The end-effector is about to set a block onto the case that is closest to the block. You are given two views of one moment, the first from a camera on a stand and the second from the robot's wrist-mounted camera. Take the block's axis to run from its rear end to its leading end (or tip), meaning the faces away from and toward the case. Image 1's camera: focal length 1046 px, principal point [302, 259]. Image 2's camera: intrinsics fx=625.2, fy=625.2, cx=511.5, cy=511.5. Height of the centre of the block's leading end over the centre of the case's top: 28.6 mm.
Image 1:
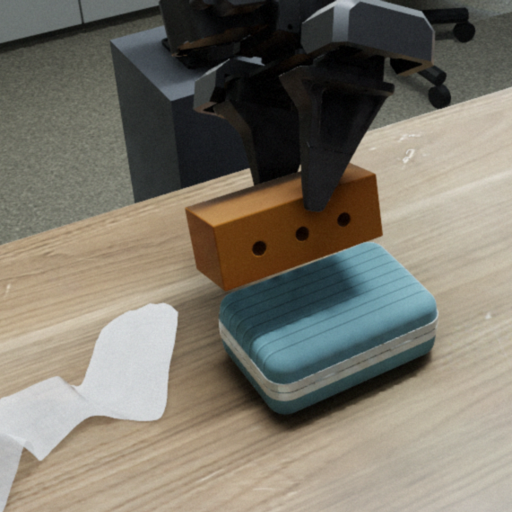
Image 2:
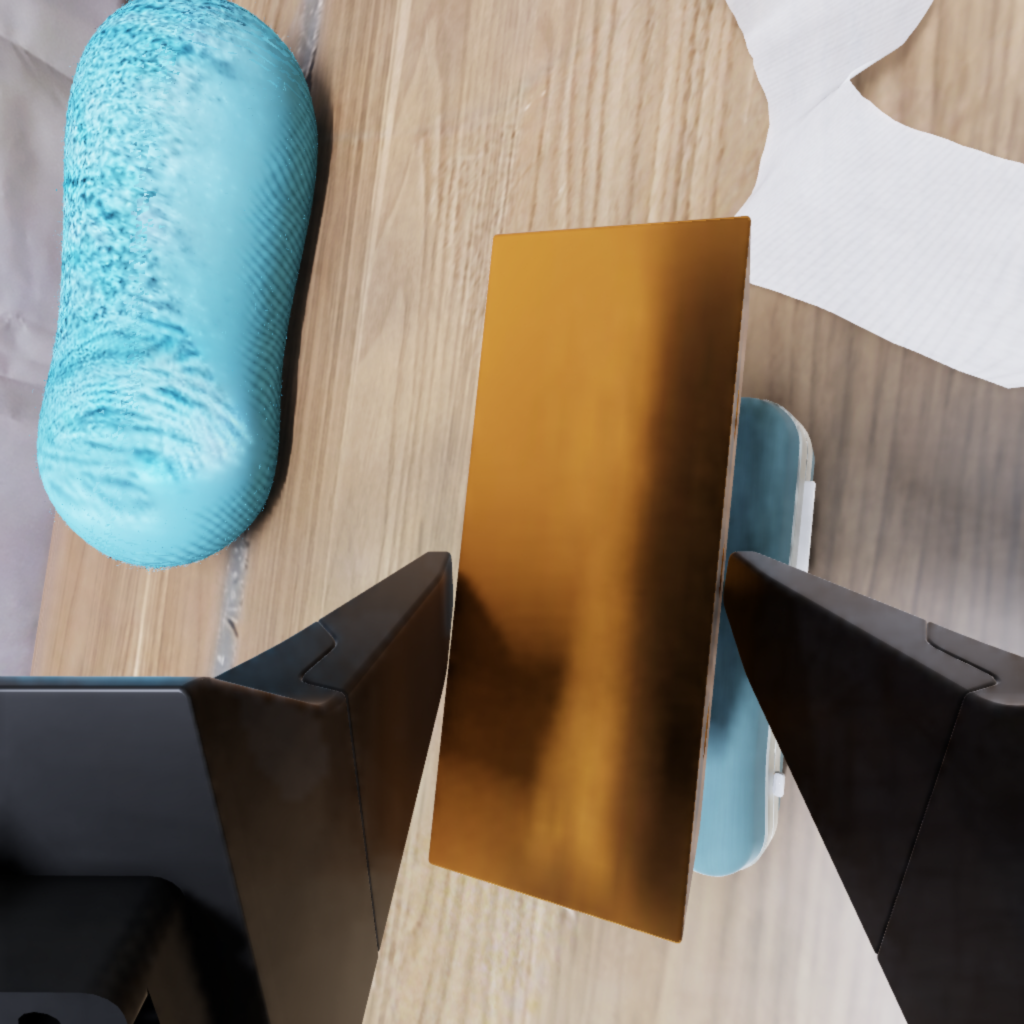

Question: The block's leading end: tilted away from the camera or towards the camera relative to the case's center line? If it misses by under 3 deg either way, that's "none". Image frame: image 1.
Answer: Towards
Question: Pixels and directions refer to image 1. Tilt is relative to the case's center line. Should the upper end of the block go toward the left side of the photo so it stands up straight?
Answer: No
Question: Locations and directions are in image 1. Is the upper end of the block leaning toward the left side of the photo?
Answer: Yes
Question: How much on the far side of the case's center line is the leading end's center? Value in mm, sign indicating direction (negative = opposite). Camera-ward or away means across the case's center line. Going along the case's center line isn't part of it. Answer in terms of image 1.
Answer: 7.3
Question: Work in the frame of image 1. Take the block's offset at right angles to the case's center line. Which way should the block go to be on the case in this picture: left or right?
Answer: right
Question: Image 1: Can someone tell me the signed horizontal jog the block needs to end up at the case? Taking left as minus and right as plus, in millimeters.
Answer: +21.2 mm
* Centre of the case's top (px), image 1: [327, 297]
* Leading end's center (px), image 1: [290, 252]
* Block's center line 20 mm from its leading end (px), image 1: [285, 221]
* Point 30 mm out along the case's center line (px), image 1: [327, 257]
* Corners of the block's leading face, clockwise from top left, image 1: [196, 269], [348, 217], [383, 236], [224, 292]
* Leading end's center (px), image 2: [624, 556]
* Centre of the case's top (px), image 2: [607, 610]
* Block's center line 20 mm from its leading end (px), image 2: [604, 558]
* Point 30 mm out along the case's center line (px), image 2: [546, 615]
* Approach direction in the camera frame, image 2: [0.58, 0.10, 0.81]
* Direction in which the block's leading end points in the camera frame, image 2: [0.35, 0.05, 0.94]
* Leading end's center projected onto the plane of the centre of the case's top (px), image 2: [674, 561]
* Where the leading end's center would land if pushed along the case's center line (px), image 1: [292, 290]
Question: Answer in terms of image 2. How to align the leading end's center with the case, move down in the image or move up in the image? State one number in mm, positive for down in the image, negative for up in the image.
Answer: 12.6
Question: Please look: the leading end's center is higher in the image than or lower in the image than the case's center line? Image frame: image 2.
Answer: Higher
